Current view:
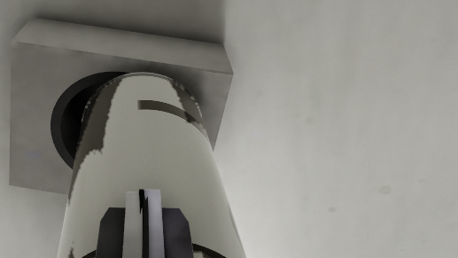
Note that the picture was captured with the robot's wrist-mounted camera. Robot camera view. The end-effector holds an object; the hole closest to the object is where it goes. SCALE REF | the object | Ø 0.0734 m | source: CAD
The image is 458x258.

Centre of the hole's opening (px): [117, 133]
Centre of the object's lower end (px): [141, 127]
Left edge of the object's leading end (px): [81, 121]
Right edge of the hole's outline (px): [175, 141]
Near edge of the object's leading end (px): [148, 72]
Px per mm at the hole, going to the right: 1.5
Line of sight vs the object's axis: 32°
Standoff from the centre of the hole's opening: 0.011 m
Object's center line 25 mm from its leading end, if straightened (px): [139, 151]
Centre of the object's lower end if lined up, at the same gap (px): [115, 143]
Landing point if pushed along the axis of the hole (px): [142, 117]
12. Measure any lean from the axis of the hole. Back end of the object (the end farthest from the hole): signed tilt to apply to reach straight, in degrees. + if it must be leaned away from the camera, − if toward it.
2°
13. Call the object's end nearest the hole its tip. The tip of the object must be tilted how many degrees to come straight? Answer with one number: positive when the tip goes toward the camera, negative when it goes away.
+2°
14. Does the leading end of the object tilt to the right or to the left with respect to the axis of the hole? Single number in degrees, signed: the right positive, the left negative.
-4
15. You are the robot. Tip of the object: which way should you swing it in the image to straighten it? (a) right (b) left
a
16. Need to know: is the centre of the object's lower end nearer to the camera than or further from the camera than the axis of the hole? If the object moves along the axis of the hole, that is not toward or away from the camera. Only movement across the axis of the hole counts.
Nearer
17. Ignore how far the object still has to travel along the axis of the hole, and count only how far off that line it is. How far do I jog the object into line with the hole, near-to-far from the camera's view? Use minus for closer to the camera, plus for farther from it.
+14 mm
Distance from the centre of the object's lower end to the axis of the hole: 0.021 m
